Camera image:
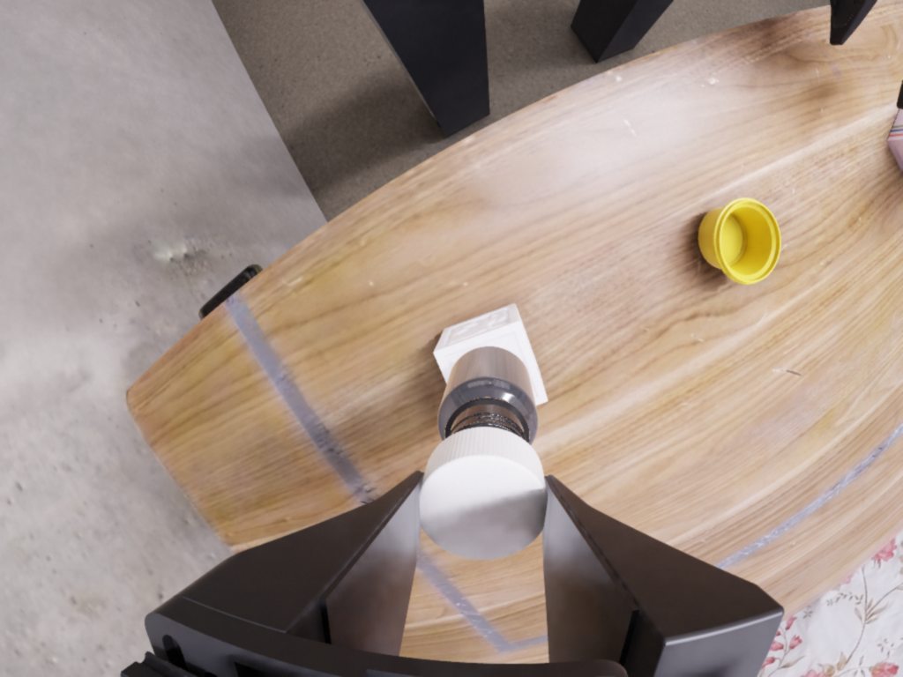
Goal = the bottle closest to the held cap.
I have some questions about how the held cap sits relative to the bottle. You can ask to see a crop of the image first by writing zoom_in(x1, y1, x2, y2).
zoom_in(360, 290, 590, 520)
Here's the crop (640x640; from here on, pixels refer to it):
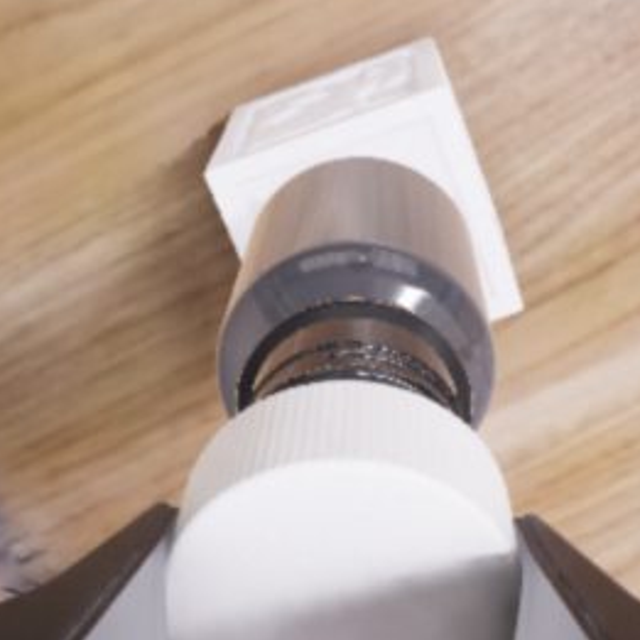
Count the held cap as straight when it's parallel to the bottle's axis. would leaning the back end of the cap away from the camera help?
yes
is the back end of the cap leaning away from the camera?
no
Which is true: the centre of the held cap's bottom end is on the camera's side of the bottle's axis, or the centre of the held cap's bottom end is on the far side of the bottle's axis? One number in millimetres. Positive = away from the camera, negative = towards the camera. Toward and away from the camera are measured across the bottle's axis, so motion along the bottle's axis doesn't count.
-11.7
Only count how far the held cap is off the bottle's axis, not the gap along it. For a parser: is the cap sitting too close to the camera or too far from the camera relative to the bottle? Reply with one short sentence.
It is too close to the camera.
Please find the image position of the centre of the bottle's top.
(350, 471)
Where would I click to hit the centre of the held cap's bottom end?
(345, 526)
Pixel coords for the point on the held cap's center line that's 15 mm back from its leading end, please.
(342, 602)
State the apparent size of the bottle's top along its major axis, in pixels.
234 px
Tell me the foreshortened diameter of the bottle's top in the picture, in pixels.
193 px
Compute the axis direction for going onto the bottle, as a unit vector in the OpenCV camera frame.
[0.10, -0.28, 0.96]
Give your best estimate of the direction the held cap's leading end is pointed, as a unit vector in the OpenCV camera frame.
[0.10, -0.20, 0.97]
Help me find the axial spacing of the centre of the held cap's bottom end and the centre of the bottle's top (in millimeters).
29.4 mm
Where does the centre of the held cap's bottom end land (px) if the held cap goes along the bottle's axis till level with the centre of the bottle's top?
(352, 400)
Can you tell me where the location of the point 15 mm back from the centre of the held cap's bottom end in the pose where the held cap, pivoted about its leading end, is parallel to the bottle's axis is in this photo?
(340, 610)
